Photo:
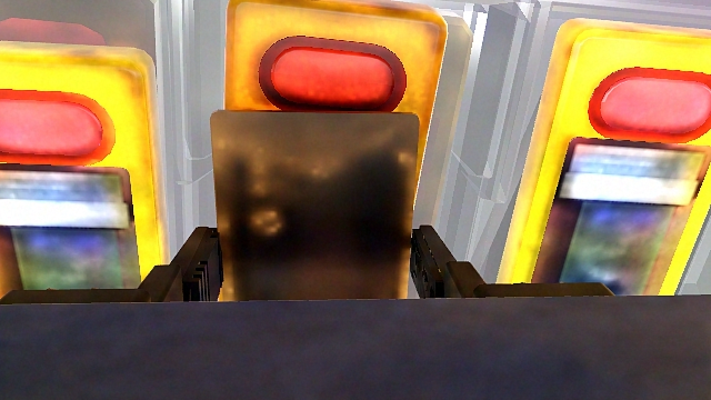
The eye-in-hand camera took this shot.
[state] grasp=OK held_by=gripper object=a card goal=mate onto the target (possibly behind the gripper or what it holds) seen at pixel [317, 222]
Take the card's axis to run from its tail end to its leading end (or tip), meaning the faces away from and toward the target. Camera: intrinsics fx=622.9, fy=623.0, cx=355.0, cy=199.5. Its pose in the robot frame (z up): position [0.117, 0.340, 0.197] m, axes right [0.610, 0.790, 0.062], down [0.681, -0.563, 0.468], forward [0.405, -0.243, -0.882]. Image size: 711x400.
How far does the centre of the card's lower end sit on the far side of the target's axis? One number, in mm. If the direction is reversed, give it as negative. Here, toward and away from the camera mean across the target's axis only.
5.2
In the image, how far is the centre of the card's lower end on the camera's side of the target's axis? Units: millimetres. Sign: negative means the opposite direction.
-5.2
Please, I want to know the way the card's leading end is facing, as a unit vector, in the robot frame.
[0.06, -0.04, -1.00]
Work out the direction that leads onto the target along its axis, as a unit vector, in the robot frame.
[0.00, 0.00, -1.00]
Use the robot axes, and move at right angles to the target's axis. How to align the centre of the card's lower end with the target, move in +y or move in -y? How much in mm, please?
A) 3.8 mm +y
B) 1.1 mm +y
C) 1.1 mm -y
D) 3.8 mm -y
A
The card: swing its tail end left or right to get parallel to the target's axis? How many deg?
0°
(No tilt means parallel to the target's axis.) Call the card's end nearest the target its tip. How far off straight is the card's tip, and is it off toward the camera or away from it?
4°, away from the camera
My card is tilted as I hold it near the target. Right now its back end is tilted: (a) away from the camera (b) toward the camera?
b
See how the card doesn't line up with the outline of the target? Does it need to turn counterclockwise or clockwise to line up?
clockwise
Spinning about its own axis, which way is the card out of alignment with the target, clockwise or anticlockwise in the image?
It's out anticlockwise.
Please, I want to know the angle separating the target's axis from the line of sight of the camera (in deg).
30
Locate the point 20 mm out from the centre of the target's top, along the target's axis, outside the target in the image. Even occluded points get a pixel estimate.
(317, 259)
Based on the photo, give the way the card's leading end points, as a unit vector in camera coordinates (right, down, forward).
[-0.06, -0.40, 0.91]
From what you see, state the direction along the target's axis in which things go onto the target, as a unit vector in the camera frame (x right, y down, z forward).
[-0.06, -0.47, 0.88]
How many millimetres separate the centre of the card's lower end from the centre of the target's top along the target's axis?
10.5 mm
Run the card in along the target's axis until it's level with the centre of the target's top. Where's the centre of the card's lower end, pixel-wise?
(315, 237)
